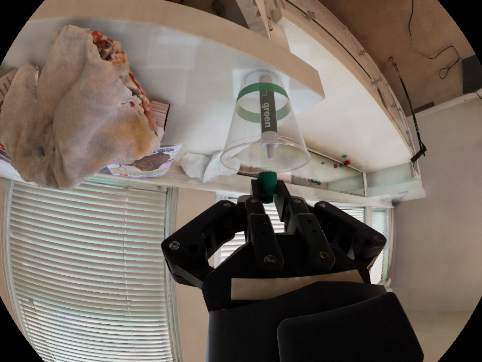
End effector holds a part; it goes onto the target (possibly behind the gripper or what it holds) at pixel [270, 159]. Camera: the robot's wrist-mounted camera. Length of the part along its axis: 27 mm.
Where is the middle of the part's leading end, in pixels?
(266, 173)
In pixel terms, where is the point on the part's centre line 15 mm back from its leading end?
(267, 189)
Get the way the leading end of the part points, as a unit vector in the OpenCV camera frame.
[0.02, -0.97, 0.25]
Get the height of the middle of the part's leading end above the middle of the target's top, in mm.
16.2
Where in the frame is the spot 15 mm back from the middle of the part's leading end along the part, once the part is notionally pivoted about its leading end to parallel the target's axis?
(267, 189)
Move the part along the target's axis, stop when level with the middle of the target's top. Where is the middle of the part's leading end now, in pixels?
(266, 157)
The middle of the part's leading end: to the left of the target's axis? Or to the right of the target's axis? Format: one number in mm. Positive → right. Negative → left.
-4.1
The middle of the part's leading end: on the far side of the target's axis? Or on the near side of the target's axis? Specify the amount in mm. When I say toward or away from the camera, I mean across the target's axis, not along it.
Hard to tell from this view: probably between 11.0 mm to the near side and 1.0 mm to the far side. A closer look or another angle would help.
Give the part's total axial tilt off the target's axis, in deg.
0.9
